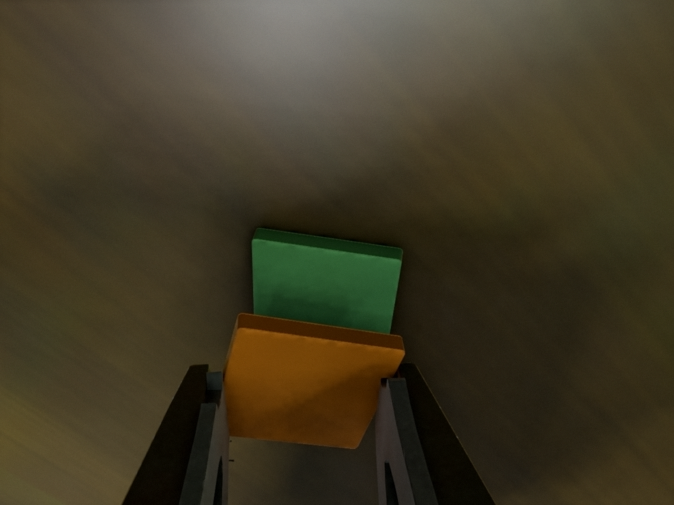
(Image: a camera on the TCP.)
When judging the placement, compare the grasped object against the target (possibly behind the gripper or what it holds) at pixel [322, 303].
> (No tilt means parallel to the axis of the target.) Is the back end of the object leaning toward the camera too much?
Yes
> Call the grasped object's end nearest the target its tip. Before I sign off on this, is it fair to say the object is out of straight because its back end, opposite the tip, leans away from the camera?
No
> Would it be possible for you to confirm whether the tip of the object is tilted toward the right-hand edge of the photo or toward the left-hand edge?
It is tilted toward the left-hand edge.
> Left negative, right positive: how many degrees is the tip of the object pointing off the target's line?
-12°
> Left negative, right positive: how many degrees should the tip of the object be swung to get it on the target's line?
12°
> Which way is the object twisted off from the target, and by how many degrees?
Clockwise, 13°
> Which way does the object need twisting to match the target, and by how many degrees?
Counterclockwise, 13°
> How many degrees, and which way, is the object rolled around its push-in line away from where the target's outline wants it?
13° clockwise.
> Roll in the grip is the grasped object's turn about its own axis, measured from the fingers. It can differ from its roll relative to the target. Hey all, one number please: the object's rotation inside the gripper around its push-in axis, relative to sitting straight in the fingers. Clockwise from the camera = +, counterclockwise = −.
14°
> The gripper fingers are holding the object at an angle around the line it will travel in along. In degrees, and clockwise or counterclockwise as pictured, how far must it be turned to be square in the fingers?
14 degrees, counterclockwise
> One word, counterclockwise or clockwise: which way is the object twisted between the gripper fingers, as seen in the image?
clockwise
